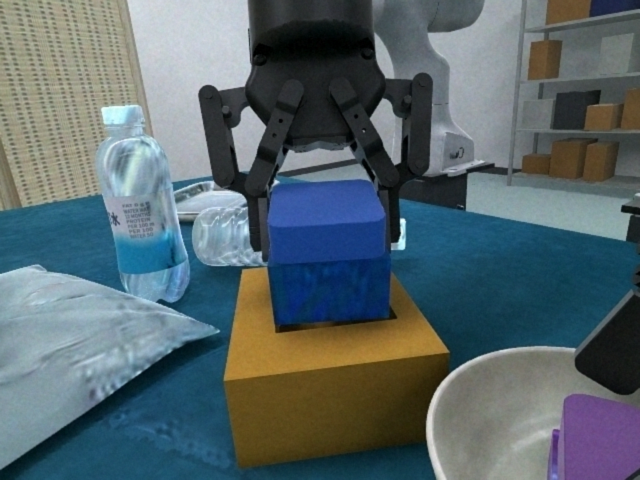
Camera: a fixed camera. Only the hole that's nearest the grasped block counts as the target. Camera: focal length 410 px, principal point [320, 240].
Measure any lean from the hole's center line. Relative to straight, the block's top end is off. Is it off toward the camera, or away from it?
toward

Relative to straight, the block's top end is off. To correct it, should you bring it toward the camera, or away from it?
away

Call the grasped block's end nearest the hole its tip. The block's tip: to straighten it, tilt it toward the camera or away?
Toward, by 9°.

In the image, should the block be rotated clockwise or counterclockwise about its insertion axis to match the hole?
counterclockwise

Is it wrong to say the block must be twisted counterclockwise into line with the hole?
No

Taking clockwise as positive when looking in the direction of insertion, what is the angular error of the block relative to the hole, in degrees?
5°
